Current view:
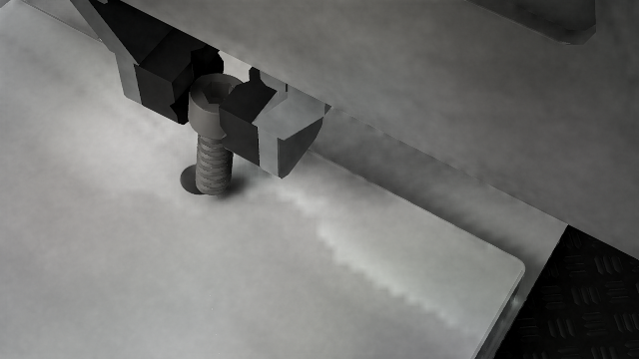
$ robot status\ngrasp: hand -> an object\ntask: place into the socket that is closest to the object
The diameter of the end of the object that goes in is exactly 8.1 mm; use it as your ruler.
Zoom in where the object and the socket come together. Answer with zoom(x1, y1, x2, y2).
zoom(140, 60, 300, 220)
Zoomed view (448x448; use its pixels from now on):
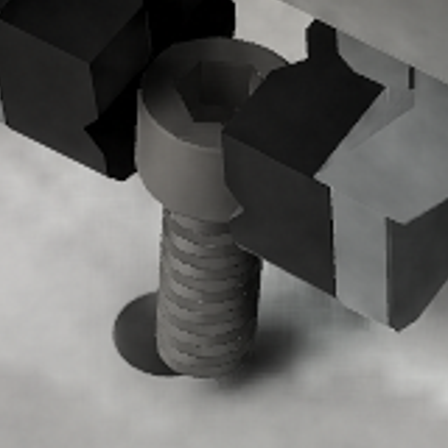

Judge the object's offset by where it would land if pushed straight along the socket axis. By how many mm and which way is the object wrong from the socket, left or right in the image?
3.0 mm right

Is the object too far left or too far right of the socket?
right

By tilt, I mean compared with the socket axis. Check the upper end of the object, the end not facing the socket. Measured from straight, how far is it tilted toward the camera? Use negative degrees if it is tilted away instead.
-5°

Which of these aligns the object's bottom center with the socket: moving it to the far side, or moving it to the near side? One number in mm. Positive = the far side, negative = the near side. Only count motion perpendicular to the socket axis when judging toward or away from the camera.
2.5

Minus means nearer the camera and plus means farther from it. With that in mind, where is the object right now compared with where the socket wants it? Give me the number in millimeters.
-2.5 mm
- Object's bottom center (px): [205, 342]
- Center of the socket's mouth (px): [169, 332]
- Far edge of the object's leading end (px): [204, 305]
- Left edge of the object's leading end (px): [154, 340]
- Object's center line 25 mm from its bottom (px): [221, 123]
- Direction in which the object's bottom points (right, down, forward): [-0.12, 0.67, 0.73]
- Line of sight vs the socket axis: 38 degrees
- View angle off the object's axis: 42 degrees
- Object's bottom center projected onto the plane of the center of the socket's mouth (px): [205, 356]
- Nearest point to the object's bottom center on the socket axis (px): [169, 317]
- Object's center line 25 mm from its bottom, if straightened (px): [206, 143]
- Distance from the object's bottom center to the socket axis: 3.9 mm
